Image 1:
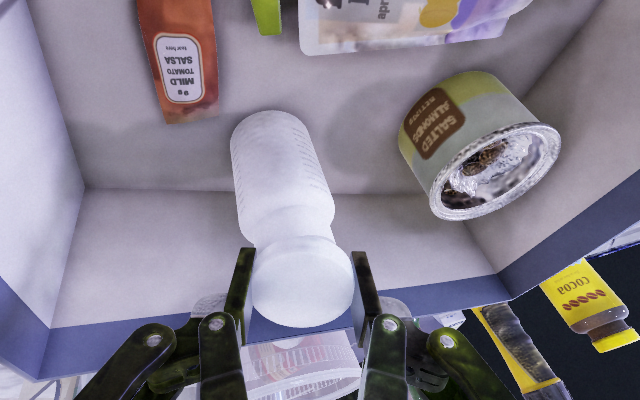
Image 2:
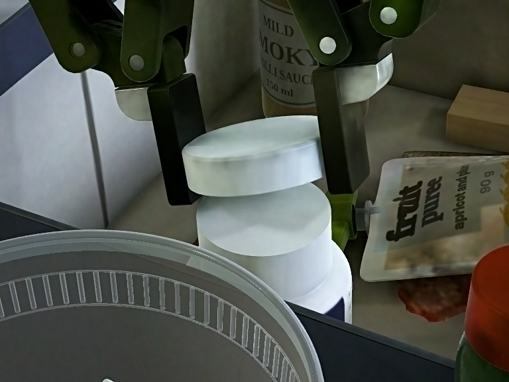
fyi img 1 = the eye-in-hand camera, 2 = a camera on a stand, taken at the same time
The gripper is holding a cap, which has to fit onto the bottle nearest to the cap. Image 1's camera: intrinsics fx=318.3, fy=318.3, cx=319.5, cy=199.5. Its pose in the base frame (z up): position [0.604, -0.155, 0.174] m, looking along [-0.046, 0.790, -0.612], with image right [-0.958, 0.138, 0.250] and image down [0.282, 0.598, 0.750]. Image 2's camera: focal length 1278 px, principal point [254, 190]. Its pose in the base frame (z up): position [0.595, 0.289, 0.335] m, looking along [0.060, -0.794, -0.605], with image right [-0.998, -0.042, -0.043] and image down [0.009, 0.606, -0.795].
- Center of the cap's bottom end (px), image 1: [302, 275]
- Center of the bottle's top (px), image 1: [298, 259]
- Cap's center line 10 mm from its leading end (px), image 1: [302, 291]
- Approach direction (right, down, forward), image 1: [-0.25, -0.75, 0.61]
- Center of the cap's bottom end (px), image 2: [265, 172]
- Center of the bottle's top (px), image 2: [263, 212]
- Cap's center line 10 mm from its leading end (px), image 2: [259, 140]
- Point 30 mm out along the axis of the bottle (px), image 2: [259, 130]
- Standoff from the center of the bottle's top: 0.0115 m
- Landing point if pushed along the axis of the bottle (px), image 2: [266, 202]
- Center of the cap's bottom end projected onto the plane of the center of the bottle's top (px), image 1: [297, 254]
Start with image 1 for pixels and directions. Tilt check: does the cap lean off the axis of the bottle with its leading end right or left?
Right
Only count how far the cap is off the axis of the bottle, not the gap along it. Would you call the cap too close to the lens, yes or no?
Yes
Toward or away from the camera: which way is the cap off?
Toward the camera
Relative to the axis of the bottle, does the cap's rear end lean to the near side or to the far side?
Near side
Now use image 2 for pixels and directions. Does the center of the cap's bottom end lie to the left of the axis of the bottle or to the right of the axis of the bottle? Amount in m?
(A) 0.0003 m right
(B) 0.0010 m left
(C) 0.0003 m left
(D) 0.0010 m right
D
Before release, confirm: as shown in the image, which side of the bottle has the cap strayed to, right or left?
Right
